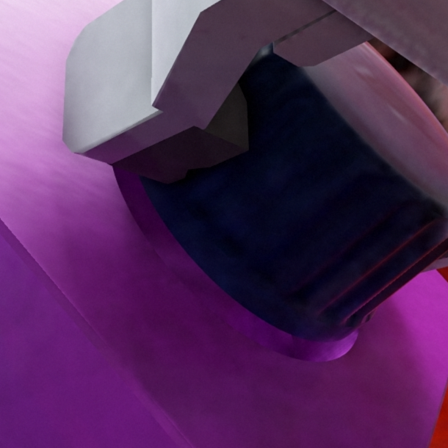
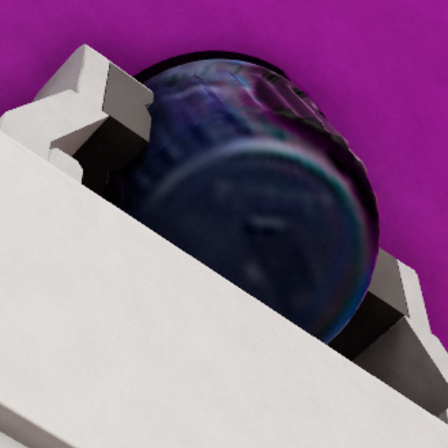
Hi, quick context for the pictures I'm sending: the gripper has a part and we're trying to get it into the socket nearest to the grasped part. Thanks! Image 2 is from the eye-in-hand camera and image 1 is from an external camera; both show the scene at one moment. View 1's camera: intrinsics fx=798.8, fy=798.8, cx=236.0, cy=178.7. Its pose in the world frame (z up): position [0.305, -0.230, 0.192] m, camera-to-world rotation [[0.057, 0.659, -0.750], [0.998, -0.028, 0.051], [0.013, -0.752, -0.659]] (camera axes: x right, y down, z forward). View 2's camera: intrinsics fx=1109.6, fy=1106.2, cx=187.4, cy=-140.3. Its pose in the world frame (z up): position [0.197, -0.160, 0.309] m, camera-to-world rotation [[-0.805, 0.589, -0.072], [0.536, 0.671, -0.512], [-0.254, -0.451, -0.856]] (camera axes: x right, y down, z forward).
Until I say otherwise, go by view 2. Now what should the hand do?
It's lined up and straight, so push it straight in.
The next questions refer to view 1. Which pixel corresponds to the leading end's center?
(252, 207)
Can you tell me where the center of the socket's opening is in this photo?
(243, 219)
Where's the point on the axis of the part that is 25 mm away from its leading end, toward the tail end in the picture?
(370, 101)
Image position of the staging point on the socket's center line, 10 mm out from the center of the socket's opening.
(287, 178)
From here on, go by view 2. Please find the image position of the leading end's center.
(212, 189)
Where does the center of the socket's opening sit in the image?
(207, 187)
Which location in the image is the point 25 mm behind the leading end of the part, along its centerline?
(248, 245)
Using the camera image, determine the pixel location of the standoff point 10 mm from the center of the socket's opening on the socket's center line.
(220, 206)
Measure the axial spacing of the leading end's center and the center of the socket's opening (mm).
2.4 mm
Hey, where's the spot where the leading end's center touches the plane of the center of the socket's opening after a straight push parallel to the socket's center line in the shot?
(209, 185)
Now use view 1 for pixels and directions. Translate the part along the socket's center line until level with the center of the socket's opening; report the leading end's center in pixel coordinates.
(242, 216)
